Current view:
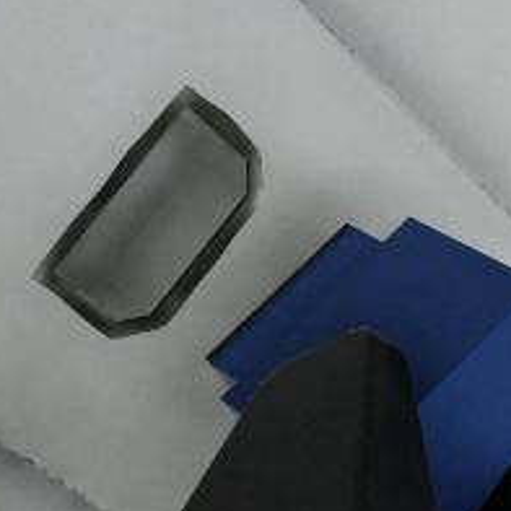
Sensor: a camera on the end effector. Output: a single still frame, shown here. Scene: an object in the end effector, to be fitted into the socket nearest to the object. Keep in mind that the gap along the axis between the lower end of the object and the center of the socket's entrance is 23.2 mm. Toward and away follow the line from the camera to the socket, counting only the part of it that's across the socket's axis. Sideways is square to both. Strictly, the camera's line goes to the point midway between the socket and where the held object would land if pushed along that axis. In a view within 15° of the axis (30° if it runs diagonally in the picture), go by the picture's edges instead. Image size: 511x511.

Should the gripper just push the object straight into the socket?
Not yet. Roll the object 10.4° counterclockwise, as seen from its tail end. Shift the object 2.4 mm toward the camera. Then push it straight in.
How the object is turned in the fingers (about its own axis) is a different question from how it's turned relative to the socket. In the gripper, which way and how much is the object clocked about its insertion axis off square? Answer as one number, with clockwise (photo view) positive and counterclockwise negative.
14.2°
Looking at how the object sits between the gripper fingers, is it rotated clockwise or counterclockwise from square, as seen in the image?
Clockwise
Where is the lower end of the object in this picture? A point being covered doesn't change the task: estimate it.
(300, 320)
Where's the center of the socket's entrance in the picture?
(162, 223)
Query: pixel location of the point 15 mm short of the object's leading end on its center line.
(395, 382)
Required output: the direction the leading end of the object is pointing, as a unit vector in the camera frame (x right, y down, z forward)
[-0.51, -0.33, 0.79]
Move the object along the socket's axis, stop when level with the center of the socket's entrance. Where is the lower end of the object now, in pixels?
(179, 235)
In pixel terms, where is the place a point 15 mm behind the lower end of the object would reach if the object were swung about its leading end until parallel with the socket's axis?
(395, 387)
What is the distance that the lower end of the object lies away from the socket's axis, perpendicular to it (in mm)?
2.4 mm
